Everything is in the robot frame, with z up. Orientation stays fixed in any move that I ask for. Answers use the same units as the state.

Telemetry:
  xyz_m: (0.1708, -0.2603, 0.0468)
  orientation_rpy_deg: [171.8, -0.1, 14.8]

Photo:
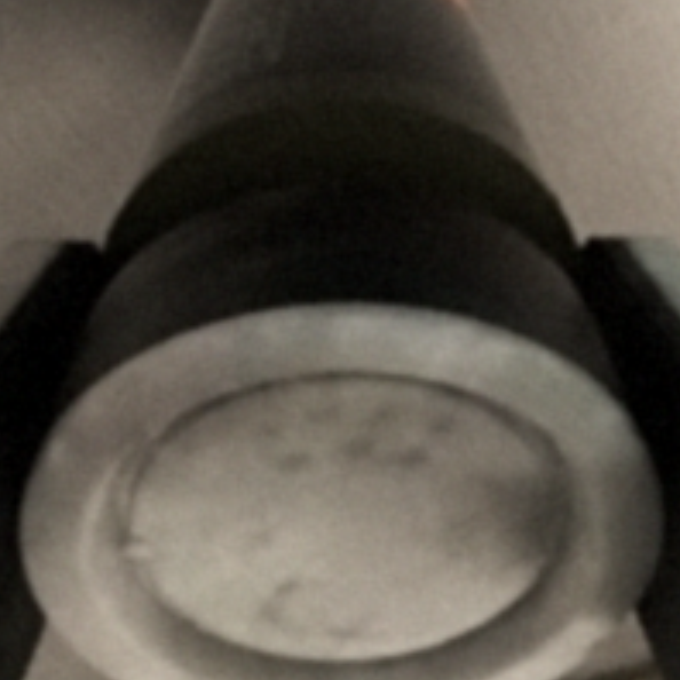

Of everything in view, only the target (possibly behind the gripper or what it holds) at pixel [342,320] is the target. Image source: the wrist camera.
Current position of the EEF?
(0.1708, -0.2603, 0.0468)
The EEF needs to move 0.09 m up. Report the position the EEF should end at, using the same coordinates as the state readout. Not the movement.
(0.1708, -0.2603, 0.1368)
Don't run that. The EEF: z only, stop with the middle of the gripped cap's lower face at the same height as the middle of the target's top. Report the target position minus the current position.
(0.0000, 0.0000, -0.0059)
